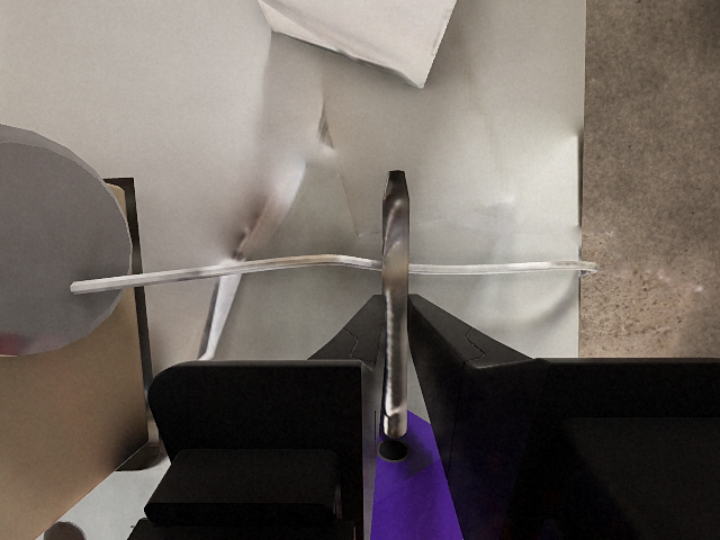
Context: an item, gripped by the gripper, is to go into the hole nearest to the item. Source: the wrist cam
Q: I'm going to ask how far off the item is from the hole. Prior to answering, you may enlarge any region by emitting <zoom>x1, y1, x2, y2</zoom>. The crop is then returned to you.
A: <zoom>300, 300, 460, 460</zoom>
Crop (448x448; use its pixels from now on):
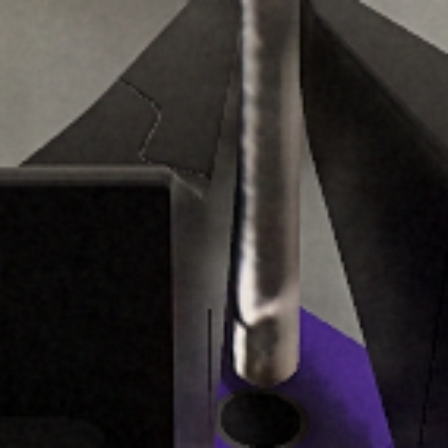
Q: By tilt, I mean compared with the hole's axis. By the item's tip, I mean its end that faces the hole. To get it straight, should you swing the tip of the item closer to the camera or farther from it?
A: closer
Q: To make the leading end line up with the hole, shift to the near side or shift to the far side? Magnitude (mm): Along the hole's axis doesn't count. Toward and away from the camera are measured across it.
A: 6.3 mm to the near side
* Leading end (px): (262, 372)
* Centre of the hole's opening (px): (260, 419)
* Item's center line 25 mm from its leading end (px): (263, 204)
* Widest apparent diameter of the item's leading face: 63 px
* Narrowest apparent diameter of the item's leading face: 41 px
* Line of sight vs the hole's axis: 54 deg
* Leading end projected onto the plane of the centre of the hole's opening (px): (262, 388)
